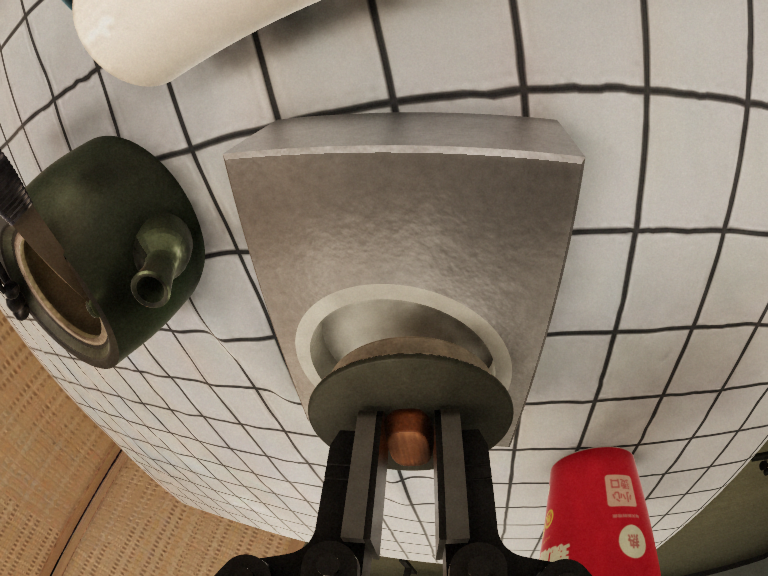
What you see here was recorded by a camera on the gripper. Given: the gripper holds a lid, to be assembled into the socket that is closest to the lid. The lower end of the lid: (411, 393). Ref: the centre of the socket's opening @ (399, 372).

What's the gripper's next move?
Swing the lid's back end 8° to the left and 2° away from the viewer, pivoting on its leading end. Shift the lid 5 mm to the left. Then slide it straight in.
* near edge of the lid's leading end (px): (424, 334)
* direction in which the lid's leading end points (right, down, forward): [0.06, -0.61, 0.79]
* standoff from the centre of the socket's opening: 8 mm
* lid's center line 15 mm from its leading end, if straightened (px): (402, 433)
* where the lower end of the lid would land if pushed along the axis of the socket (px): (414, 374)
